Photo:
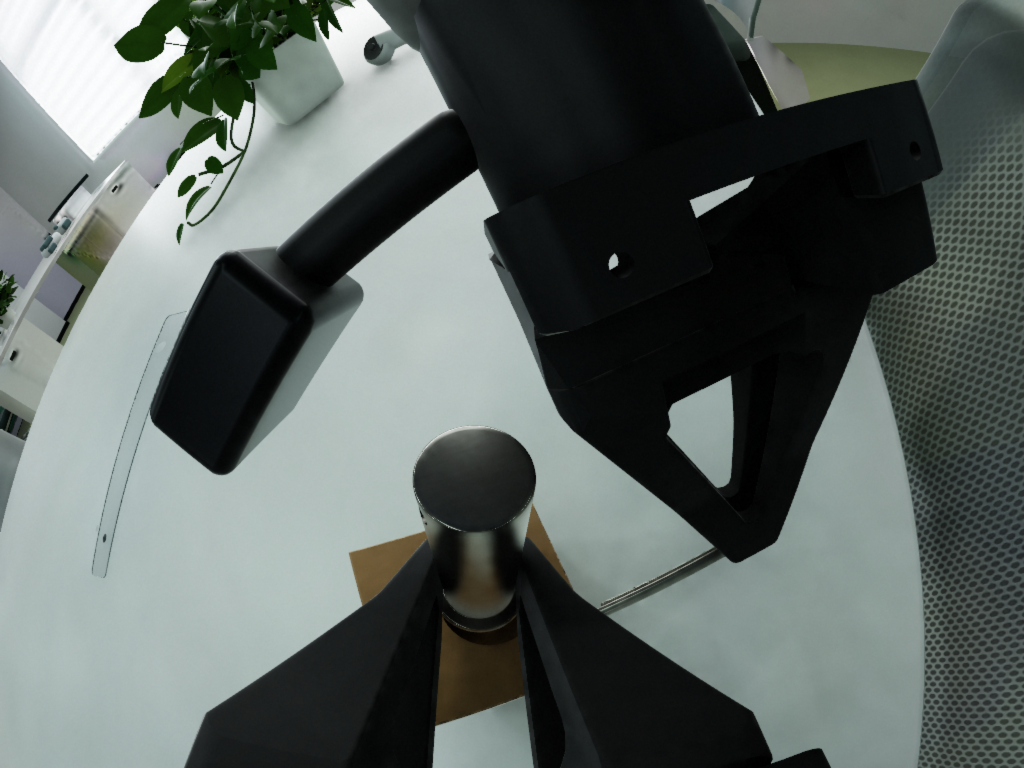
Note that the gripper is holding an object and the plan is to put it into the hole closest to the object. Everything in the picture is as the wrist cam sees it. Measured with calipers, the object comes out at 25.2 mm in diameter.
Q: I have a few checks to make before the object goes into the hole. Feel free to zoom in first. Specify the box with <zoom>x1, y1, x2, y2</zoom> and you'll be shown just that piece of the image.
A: <zoom>280, 400, 600, 720</zoom>
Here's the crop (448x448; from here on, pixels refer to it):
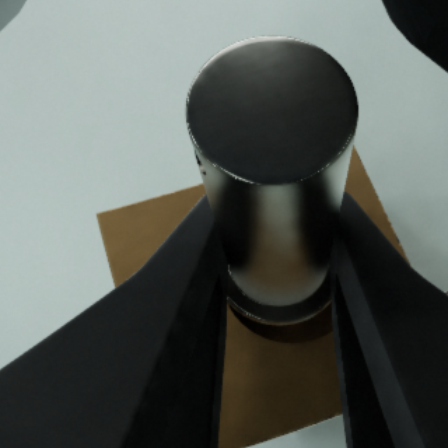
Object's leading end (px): (278, 263)
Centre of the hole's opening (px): (291, 275)
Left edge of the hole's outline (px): (221, 272)
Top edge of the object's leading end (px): (280, 203)
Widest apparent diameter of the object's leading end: 131 px
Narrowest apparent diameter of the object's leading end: 121 px
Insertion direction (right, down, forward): [-0.05, 0.64, 0.76]
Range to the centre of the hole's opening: 13.9 cm
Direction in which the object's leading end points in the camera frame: [-0.05, 0.64, 0.76]
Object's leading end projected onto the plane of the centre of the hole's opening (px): (279, 273)

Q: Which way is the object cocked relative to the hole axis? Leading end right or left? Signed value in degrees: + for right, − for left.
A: 0

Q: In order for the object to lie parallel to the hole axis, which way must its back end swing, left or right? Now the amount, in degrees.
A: 0 deg
